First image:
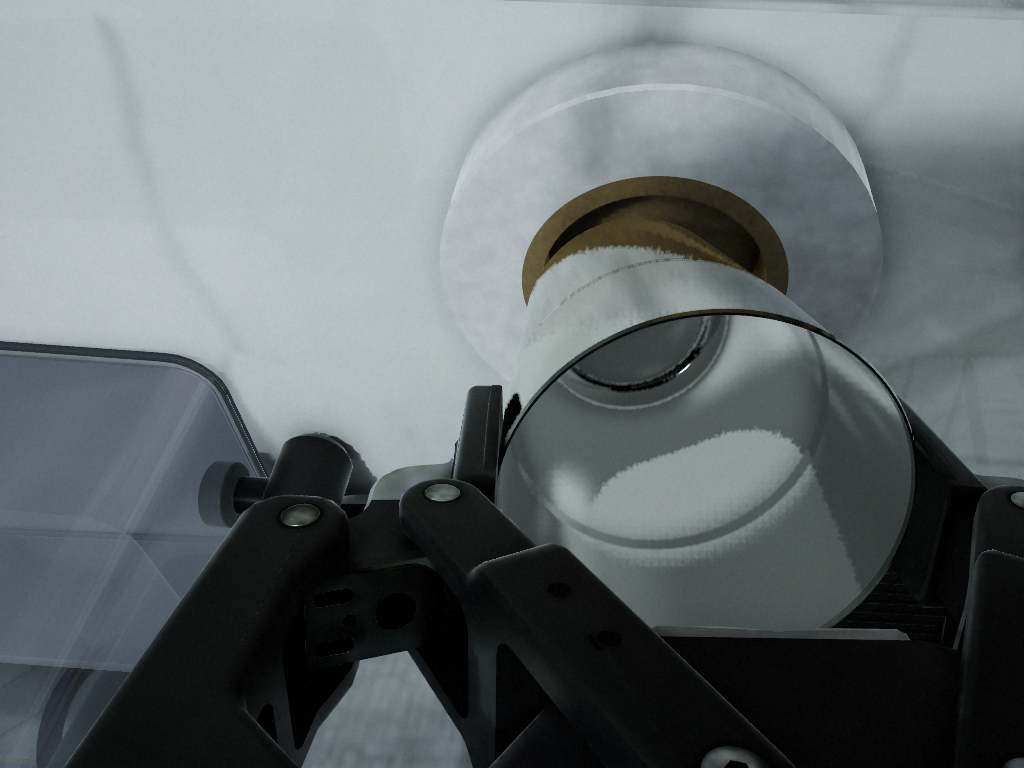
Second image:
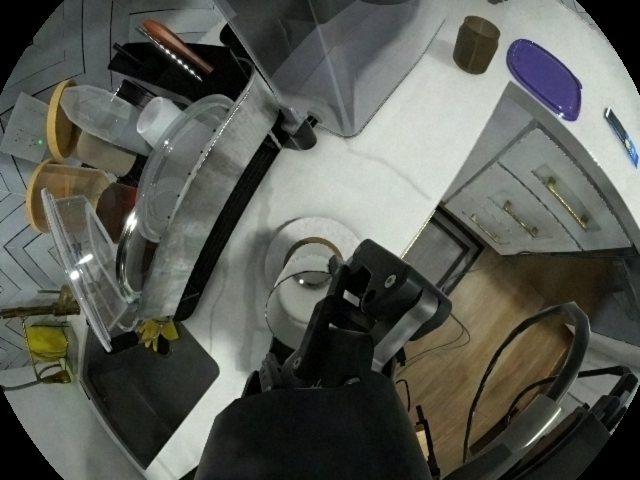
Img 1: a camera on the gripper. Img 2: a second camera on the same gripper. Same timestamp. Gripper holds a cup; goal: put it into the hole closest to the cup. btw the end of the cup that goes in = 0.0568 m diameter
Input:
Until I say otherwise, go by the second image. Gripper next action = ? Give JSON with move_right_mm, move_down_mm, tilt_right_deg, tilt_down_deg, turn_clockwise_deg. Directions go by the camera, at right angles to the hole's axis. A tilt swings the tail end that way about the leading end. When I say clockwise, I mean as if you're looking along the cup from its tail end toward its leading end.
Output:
{"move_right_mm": -4.7, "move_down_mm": 4.0, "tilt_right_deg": -14, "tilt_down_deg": -20, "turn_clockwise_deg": 0}
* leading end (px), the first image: [628, 313]
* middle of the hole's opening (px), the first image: [651, 288]
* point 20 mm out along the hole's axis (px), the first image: [650, 337]
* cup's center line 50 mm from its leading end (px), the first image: [656, 387]
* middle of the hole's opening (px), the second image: [312, 269]
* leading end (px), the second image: [314, 266]
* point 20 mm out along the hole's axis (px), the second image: [308, 270]
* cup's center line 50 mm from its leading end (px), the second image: [314, 287]
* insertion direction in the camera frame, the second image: [0.22, 0.08, 0.97]
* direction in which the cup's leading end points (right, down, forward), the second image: [-0.03, -0.26, 0.96]
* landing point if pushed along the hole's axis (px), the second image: [317, 265]
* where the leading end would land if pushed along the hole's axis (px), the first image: [629, 283]

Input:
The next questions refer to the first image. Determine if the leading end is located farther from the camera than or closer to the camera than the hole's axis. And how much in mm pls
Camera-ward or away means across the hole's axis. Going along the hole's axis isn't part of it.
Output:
closer, 2 mm

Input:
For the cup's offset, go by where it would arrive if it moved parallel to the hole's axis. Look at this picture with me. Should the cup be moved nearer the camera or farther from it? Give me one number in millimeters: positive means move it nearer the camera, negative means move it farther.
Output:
-2 mm
